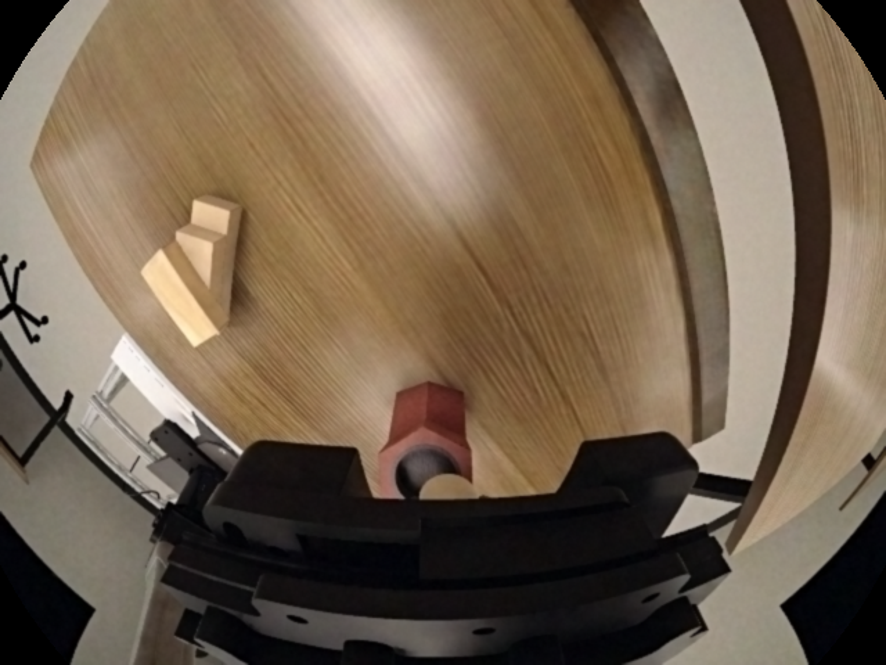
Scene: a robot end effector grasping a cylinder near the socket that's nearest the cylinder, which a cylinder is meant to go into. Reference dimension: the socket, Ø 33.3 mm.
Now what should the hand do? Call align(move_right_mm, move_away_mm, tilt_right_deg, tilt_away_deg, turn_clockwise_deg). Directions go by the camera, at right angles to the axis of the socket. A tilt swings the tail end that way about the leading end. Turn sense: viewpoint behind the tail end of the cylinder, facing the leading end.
align(-11.6, -7.6, 0, -8, 0)
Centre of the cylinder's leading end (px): (448, 499)
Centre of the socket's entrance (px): (426, 478)
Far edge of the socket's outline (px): (425, 507)
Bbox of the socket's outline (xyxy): [395, 448, 457, 506]
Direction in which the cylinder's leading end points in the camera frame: [-0.02, 0.00, 1.00]
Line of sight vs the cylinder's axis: 28 deg
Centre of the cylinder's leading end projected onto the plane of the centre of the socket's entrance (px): (447, 491)
